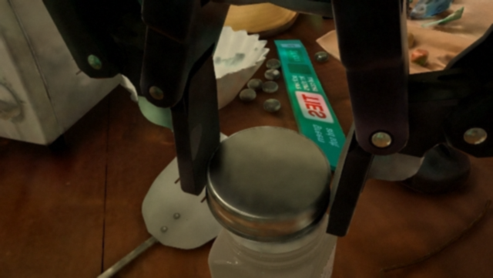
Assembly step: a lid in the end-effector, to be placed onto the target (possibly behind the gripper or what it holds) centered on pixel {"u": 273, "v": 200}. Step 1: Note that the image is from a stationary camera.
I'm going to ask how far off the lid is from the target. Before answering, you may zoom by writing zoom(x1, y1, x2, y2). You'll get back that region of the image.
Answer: zoom(170, 78, 370, 278)
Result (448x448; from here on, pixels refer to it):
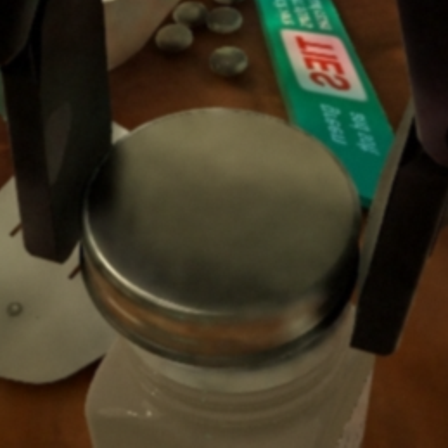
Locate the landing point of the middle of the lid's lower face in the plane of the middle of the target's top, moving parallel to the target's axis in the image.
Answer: x=219, y=271
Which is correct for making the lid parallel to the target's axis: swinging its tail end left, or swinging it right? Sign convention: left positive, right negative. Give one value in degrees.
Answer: 3
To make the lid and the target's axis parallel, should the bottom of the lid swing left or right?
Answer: right
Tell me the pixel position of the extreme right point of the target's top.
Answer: x=351, y=269
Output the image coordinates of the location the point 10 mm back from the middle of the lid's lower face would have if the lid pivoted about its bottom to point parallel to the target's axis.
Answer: x=216, y=199
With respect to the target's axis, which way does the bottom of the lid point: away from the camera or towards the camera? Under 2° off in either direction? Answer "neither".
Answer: away
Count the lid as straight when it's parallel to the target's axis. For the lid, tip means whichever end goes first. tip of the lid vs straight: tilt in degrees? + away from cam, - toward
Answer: +6°
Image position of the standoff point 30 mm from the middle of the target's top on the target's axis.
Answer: x=226, y=128
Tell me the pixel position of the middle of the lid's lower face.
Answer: x=218, y=246
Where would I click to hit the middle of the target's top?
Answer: x=231, y=273
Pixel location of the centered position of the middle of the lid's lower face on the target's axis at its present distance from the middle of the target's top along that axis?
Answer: x=230, y=248
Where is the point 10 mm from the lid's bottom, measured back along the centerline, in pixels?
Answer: x=219, y=205
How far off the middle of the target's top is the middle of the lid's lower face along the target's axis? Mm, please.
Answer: 6 mm
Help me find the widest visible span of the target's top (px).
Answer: 238
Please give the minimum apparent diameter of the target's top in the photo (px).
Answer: 174
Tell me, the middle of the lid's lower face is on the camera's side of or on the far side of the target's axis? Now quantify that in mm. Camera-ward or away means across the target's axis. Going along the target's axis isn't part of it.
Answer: 1 mm to the far side
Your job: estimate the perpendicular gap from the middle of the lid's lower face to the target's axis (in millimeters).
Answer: 2
